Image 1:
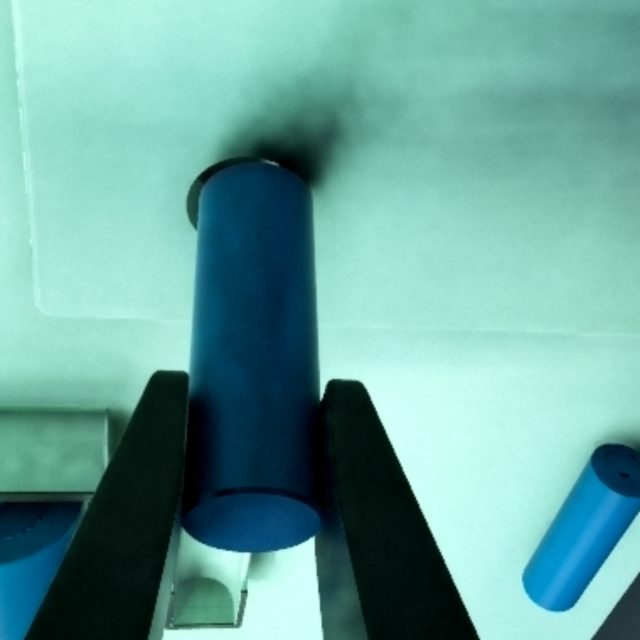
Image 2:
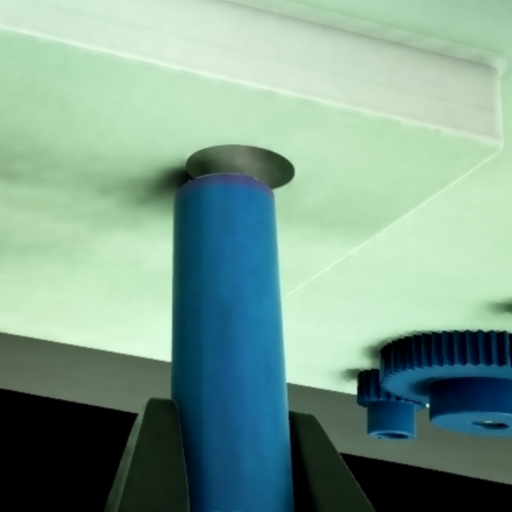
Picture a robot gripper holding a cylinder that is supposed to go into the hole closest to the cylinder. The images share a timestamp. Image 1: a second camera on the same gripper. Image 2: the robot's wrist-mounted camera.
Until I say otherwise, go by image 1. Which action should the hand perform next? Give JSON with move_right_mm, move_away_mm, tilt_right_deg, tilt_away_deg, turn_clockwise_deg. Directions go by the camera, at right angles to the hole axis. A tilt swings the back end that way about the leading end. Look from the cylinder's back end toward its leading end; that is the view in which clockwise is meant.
{"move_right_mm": -1.7, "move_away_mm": 3.3, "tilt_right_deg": 5, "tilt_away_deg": -8, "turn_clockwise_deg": 0}
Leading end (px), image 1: [256, 201]
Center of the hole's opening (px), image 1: [245, 205]
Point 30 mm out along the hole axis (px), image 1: [257, 353]
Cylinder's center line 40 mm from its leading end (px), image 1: [253, 449]
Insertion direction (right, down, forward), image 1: [-0.11, -0.70, 0.71]
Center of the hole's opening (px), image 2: [239, 170]
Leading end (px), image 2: [223, 198]
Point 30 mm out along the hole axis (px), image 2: [224, 359]
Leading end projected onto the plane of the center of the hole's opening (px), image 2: [225, 177]
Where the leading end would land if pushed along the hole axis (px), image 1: [255, 186]
